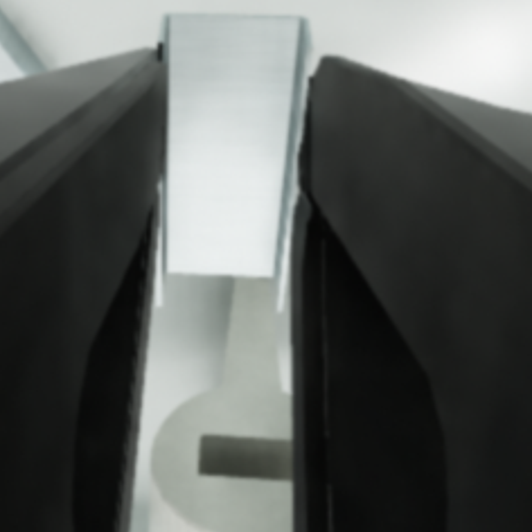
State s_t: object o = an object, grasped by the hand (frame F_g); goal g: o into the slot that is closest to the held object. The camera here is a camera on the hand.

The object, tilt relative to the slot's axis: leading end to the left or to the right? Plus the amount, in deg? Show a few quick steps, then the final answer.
Leading end at (219,290)
20 mm back along its center line: (229,124)
If it were straight, that would be at (232,125)
The difference has a component of 2.9 px to the left
At about 10.82 px/mm, that's 2.9 / 10.82 = 0.3 mm
Its tail end leans asin(0.3 / 20) = 1° that way, so its leading end points to the right
Answer: 1° right
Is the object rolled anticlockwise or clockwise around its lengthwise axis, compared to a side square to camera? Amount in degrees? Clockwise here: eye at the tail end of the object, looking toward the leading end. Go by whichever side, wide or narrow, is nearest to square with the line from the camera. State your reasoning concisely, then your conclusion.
Across its leading end, its midline runs from (158,287) to (281,292)
Square to the camera, that would run from (158,286) to (281,293)
So it's rolled about 1° anticlockwise
Answer: 1° anticlockwise
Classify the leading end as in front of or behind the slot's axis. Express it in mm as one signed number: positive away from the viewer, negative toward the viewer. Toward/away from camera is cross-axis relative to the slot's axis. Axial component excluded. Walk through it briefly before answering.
Leading end at (219,290), slot at (252,457)
Gap along the axis ≈ 28.9 mm
Pushed straight in, it lands at (206,466)
Its miss has a component of 13.9 px toward the viewer
Scale that way ≈ 6.17 px/mm
Offset = 13.9 / 6.17 = 2.3 mm
Answer: -2.3
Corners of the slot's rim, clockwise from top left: (200,433), (305,441), (307,482), (197,474)
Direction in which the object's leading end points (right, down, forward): [0.01, 0.77, 0.64]
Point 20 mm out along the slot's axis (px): (266,342)
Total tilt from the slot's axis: 1°
